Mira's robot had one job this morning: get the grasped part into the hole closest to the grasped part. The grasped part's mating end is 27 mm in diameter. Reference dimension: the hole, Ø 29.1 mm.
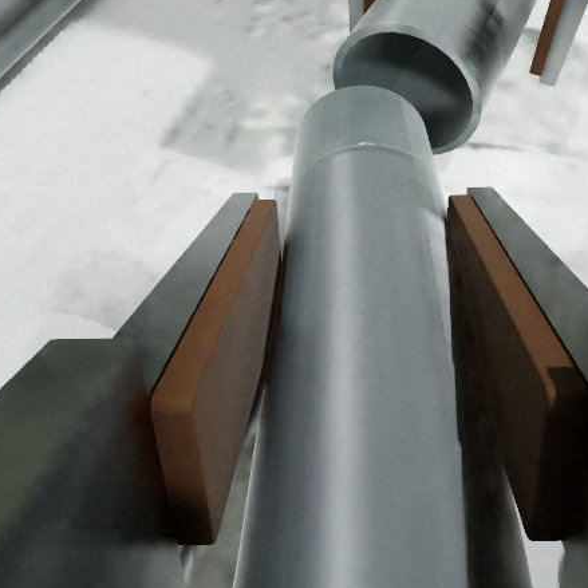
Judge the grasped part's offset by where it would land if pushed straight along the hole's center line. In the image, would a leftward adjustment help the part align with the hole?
No

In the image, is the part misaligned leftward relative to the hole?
Yes

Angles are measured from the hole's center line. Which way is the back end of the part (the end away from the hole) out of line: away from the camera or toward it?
Toward it

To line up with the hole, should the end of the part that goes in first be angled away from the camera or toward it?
toward

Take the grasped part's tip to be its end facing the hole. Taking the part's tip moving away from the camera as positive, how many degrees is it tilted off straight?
24°

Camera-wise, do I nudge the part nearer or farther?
nearer

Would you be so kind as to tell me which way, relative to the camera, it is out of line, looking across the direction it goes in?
Away from the camera

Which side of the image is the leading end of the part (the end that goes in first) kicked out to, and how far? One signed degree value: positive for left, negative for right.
16°

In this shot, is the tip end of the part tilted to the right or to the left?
It's tilted to the left.
